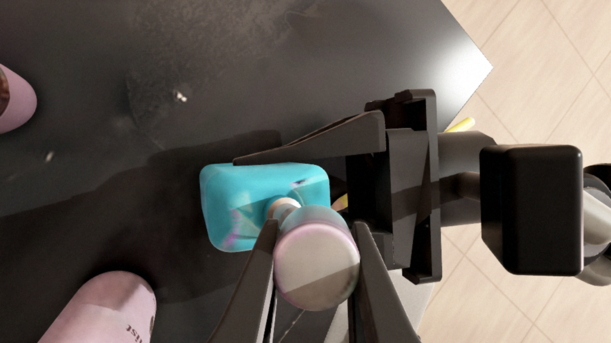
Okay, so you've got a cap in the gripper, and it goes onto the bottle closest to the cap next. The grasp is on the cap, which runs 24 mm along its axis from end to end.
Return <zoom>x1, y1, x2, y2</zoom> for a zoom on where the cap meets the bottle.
<zoom>260, 170, 420, 330</zoom>
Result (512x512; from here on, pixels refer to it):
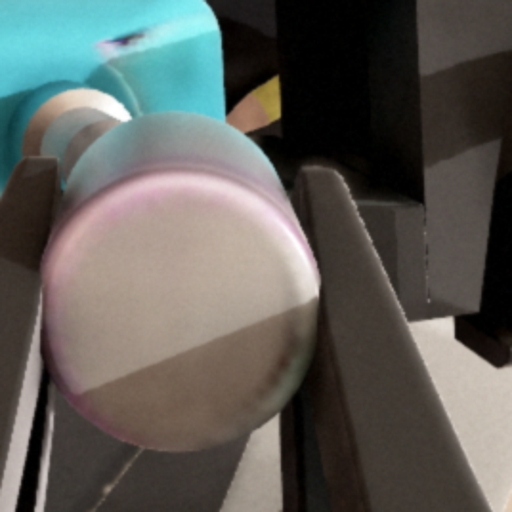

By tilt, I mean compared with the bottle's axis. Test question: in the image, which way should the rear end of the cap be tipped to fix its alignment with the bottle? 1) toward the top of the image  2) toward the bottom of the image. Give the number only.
1

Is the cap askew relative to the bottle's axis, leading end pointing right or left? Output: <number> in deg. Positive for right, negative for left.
18

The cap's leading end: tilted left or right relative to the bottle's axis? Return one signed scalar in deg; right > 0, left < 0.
18

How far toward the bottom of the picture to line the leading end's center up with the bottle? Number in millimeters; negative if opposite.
-1.9

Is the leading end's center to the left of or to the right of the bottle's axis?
Right
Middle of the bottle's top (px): (107,165)
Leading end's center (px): (173,224)
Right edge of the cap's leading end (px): (289,225)
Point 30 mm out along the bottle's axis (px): (206,232)

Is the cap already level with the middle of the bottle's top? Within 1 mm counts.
No
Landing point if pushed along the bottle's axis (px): (114,182)
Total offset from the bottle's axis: 2.1 mm
